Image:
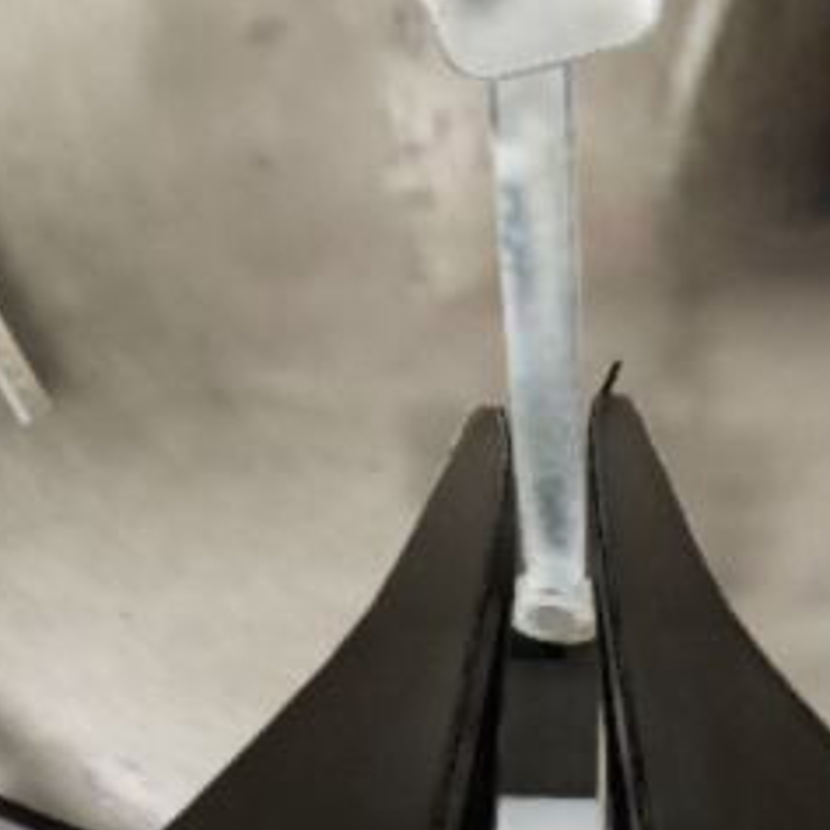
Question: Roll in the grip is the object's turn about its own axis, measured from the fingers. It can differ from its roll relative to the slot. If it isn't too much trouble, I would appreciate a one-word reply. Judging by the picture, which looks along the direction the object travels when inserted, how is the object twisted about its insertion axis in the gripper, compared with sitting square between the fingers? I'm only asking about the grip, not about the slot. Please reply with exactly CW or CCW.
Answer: CW
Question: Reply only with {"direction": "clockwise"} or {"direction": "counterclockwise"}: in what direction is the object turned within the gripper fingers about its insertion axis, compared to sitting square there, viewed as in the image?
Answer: {"direction": "clockwise"}
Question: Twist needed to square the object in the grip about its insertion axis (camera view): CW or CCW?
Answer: CCW
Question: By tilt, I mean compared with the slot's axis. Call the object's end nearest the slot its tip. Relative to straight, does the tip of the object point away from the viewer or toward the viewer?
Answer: toward
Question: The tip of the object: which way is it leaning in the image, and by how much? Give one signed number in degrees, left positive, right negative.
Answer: 2°
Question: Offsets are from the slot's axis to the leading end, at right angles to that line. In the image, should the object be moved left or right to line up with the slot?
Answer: Left
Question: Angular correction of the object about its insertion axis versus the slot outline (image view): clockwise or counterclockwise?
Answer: counterclockwise
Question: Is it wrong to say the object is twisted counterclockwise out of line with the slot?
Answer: Yes
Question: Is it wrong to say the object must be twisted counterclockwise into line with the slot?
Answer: No
